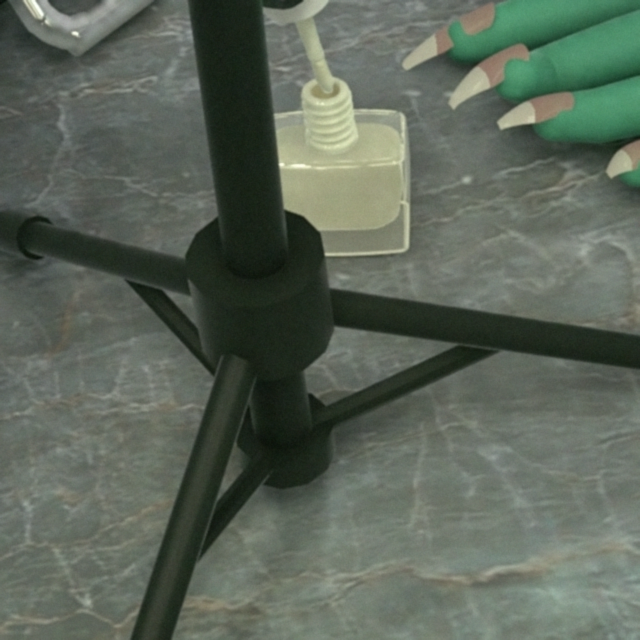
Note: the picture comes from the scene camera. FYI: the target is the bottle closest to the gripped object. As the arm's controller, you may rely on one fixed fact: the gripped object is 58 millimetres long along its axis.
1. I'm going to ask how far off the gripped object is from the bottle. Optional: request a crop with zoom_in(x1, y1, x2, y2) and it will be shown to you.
zoom_in(200, 0, 380, 180)
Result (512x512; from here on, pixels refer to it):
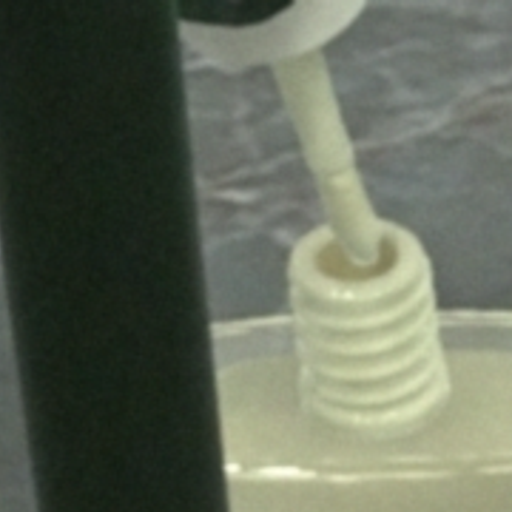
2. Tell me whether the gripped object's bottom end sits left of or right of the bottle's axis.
Right
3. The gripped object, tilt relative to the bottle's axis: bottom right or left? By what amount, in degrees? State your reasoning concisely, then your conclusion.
Bottom at [364, 257]
20 mm back along its center line: [299, 69]
If it were straight, that would be at [342, 65]
The difference has a component of 42.9 px left
At about 12.7 px/mm, that's 42.9 / 12.7 = 3.4 mm
Its rear end leans asin(3.4 / 20) = 10° that way, so its bottom points right
Final answer: 10° right
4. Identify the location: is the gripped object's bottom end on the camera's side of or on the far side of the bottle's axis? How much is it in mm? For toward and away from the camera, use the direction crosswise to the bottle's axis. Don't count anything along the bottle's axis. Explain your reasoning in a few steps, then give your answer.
Bottom at [364, 257], bottle at [355, 256]
Gap along the axis ≈ 3.7 mm
Pushed straight in, it lands at [368, 291]
Its miss has a component of 35.8 px towards the camera
Scale that way ≈ 8.07 px/mm
Offset = 35.8 / 8.07 = 4.4 mm
Final answer: 4.4 mm to the camera's side
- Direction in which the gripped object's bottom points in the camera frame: [0.26, 0.65, 0.71]
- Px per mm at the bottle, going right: 12.1
